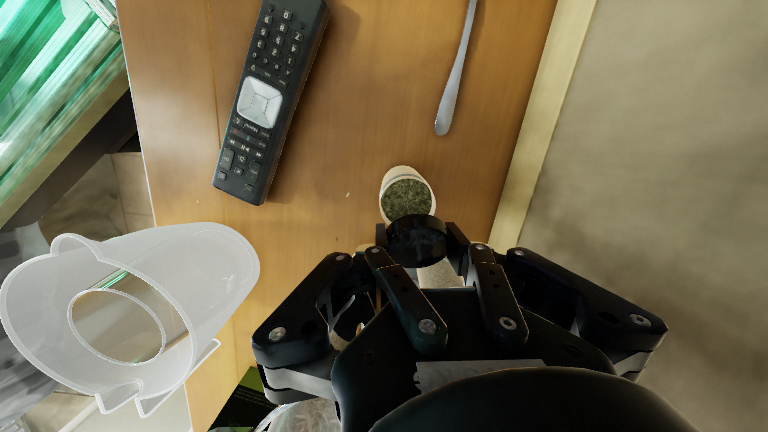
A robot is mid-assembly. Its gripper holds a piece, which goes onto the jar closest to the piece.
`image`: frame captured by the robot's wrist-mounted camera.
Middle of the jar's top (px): (406, 203)
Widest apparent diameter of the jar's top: 50 px
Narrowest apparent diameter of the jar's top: 48 px
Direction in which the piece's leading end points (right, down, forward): [-0.02, -0.70, 0.72]
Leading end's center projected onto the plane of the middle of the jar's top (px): (413, 230)
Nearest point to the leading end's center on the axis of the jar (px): (408, 207)
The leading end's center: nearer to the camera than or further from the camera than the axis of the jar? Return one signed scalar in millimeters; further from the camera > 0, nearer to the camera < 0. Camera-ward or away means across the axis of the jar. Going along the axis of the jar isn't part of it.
21.6
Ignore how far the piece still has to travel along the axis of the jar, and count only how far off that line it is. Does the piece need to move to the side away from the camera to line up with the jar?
No
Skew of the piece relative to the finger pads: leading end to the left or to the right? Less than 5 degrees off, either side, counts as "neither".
neither
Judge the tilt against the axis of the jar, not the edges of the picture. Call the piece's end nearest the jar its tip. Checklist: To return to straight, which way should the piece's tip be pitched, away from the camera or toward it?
The tip should be pitched 27° away from the camera.
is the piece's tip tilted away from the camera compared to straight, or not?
no
